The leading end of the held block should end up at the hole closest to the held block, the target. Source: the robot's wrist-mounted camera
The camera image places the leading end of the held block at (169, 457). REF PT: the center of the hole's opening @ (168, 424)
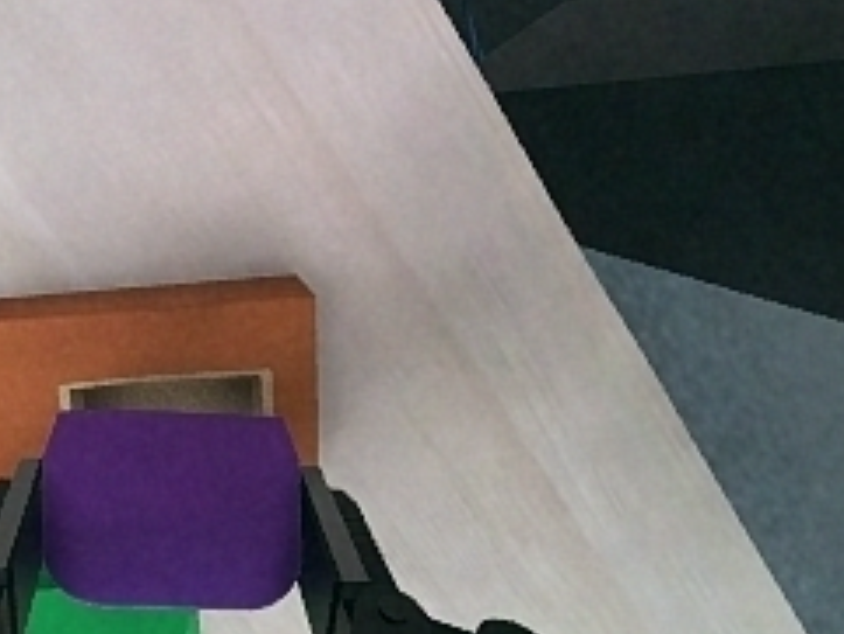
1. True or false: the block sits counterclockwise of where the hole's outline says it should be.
False.
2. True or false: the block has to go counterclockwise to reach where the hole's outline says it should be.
True.
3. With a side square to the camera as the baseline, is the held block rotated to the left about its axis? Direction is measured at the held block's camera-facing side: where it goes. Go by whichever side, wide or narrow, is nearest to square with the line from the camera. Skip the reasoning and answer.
No
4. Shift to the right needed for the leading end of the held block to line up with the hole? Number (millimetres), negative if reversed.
0.1
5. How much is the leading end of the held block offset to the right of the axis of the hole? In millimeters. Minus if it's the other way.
-0.1
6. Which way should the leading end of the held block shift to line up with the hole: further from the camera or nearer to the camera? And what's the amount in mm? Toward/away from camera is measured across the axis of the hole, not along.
Further, 8.1 mm
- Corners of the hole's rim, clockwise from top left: (68, 387), (261, 373), (265, 461), (79, 473)
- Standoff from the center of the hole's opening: 31.6 mm
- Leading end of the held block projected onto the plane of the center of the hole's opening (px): (167, 403)
